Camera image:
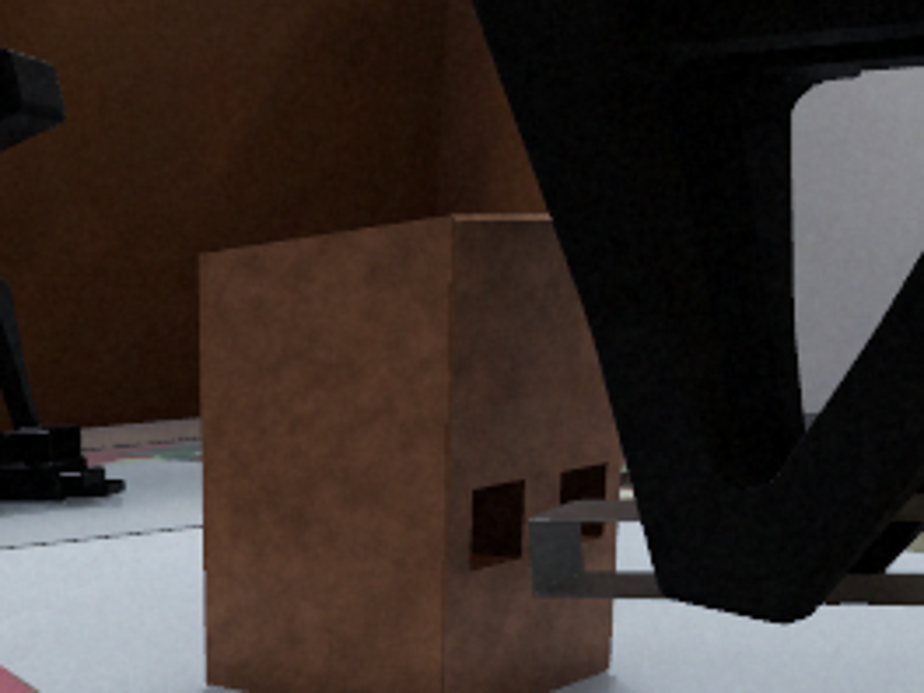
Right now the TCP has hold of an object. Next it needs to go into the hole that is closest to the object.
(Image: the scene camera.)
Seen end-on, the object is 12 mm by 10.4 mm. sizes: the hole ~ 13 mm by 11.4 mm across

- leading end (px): (553, 547)
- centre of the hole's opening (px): (497, 524)
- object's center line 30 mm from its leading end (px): (825, 547)
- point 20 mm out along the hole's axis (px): (651, 534)
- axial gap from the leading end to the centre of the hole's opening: 10.4 mm
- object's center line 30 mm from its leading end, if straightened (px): (824, 567)
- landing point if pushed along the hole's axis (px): (477, 542)

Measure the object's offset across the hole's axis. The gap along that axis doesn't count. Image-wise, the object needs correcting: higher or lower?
Higher

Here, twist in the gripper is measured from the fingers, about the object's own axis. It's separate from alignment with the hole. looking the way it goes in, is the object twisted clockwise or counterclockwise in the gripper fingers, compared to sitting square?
counterclockwise

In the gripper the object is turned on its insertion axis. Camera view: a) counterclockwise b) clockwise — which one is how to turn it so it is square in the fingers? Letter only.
b

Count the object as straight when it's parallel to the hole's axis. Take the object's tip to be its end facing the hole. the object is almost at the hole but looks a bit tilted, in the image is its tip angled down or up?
its tip is angled down.

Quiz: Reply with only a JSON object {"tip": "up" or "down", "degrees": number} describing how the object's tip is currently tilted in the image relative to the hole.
{"tip": "down", "degrees": 4}

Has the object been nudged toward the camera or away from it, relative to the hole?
Toward it

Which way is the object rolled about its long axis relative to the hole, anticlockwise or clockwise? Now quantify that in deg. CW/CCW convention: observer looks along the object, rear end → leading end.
anticlockwise, 5 deg
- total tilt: 4 deg
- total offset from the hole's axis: 5.3 mm
